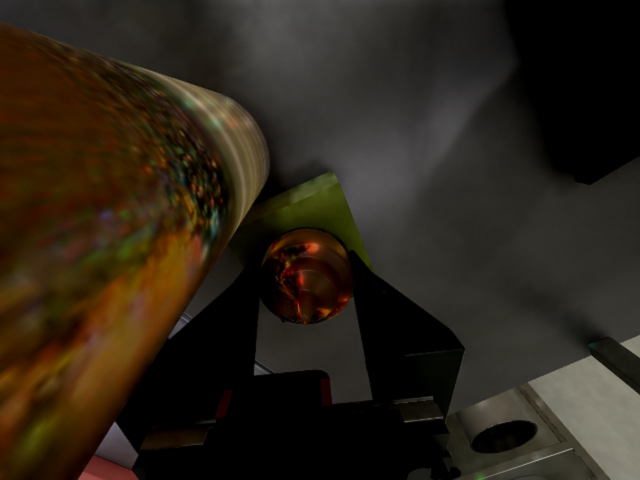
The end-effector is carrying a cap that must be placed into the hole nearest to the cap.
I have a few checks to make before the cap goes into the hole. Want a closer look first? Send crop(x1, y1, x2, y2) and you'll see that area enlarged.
crop(210, 230, 370, 390)
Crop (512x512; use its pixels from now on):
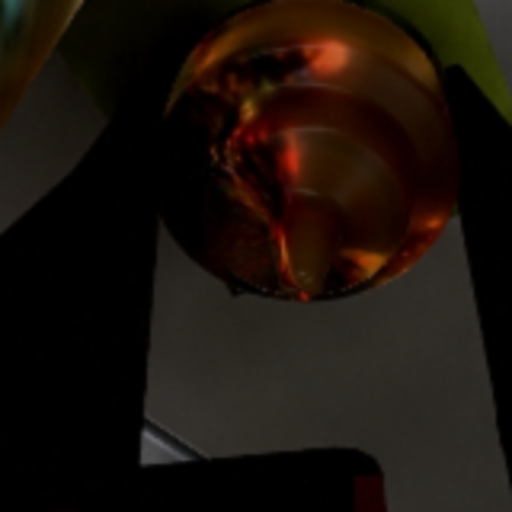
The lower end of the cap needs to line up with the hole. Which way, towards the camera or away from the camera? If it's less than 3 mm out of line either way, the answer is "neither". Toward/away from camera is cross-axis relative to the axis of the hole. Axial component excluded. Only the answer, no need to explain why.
neither
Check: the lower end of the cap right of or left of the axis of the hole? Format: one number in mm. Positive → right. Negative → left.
-1
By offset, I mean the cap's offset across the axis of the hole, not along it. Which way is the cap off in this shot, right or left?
It's off to the left.
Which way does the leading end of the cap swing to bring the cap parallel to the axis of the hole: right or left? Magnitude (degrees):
1° left
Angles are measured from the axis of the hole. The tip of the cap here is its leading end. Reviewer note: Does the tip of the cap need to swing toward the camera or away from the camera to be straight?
The tip needs to swing 5° toward the camera.
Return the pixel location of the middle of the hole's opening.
[314, 114]
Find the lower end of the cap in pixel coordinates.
[308, 125]
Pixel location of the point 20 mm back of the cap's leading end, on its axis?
[307, 180]
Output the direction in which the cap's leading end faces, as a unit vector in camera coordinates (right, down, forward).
[-0.05, -0.38, 0.92]
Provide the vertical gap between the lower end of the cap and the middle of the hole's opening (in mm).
5
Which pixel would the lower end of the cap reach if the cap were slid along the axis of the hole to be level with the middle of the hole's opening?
[308, 113]
